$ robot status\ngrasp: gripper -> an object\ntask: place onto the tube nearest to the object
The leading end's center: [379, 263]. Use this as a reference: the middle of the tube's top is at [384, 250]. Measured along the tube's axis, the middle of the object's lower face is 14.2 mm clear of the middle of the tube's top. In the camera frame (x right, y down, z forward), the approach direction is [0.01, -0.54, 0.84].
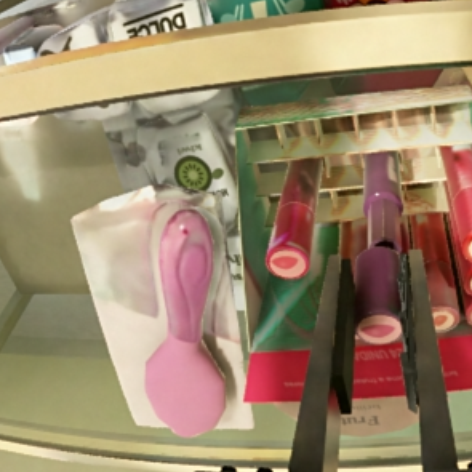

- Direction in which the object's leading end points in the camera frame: [0.01, -0.58, 0.82]
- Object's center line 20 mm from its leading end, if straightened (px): [379, 303]
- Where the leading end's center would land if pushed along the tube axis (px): [378, 238]
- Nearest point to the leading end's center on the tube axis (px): [385, 275]

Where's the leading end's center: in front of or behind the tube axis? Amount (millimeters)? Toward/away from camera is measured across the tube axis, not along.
5.7 mm in front
